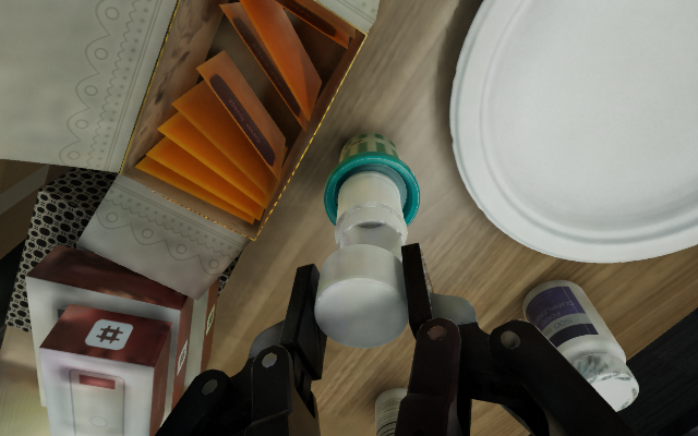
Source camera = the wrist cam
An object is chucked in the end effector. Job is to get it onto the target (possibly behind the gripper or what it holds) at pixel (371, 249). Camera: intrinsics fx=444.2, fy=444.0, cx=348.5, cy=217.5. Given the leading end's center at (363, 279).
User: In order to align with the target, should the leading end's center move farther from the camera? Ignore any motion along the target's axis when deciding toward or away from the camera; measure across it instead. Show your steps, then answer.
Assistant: Leading end at (363, 279), target at (371, 249)
Gap along the axis ≈ 27.6 mm
Pushed straight on, it lands at (363, 239)
Its miss has a component of 10.3 px closer to the camera
Scale that way ≈ 1.93 px/mm
Offset = 10.3 / 1.93 = 5.3 mm
Answer: Yes

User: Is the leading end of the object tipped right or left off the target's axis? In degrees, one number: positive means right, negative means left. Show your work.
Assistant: Leading end at (363, 279)
20 mm back along its center line: (361, 317)
If it were straight, that would be at (363, 316)
The difference has a component of 2.6 px left
At about 2.98 px/mm, that's 2.6 / 2.98 = 0.9 mm
Its back end leans asin(0.9 / 20) = 3° that way, so its leading end points right
Answer: +3

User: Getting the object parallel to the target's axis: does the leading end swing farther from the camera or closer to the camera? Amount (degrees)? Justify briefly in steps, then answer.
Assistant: If it were straight, the object would be seen about 38° from end-on
It's seen about 40° from end-on
Its back end leans 40 - 38 = 2° farther from the camera, so its leading end points closer to the camera
Answer: 2 deg farther

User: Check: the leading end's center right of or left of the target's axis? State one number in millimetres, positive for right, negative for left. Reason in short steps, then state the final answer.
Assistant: Leading end at (363, 279), target at (371, 249)
Gap along the axis ≈ 27.6 mm
Pushed straight on, it lands at (363, 239)
Its miss has a component of 8.1 px left
Scale that way ≈ 2.32 px/mm
Offset = 8.1 / 2.32 = 3.5 mm
Answer: -3.5
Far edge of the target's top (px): (371, 276)
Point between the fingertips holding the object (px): (364, 271)
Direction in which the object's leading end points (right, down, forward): [0.07, -0.53, 0.85]
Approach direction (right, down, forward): [0.02, -0.50, 0.86]
